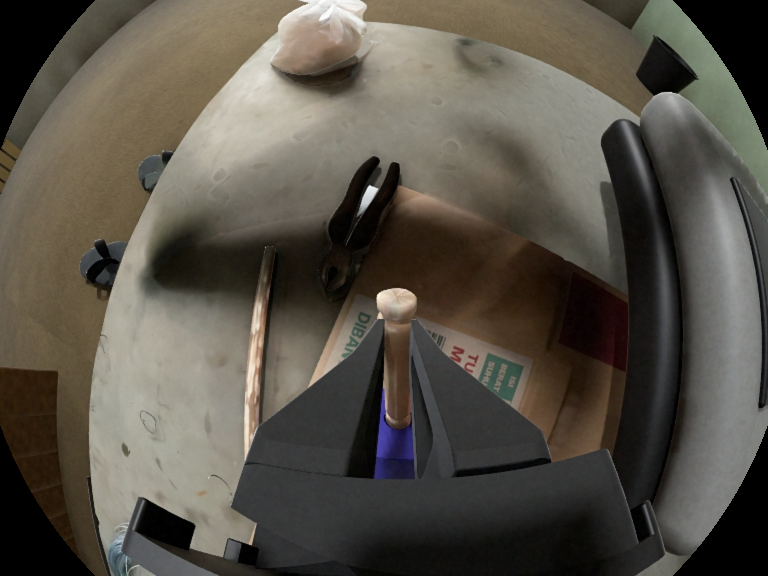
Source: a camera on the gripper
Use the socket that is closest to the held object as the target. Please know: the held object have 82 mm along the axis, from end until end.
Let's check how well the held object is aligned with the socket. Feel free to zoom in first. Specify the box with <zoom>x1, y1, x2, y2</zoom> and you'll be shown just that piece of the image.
<zoom>330, 330, 460, 460</zoom>
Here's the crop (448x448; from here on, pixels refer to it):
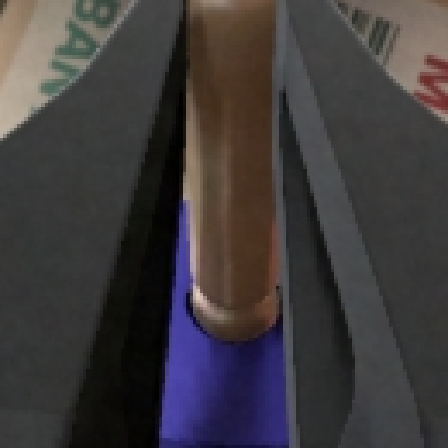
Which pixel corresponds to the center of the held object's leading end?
(234, 308)
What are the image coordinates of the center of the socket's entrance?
(230, 308)
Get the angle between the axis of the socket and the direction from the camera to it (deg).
42°
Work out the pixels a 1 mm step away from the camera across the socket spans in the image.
4.1
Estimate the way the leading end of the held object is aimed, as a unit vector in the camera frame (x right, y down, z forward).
[0.04, 0.89, 0.45]
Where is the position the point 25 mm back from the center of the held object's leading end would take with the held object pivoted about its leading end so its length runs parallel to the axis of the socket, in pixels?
(252, 202)
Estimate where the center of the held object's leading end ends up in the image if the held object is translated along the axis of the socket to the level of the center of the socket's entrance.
(232, 320)
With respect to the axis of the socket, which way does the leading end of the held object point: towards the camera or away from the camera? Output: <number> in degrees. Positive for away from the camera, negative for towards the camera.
6
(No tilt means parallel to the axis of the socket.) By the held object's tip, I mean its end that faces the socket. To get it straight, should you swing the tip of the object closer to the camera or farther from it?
closer
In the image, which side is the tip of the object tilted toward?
Right
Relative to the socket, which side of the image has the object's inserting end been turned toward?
Right
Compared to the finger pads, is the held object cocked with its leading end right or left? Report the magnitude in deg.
right, 2°
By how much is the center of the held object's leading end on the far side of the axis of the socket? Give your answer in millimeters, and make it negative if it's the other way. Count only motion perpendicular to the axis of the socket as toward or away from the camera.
-3
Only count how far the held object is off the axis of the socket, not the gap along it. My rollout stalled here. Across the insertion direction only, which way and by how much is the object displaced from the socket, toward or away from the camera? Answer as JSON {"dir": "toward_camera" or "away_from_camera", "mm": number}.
{"dir": "toward_camera", "mm": 3}
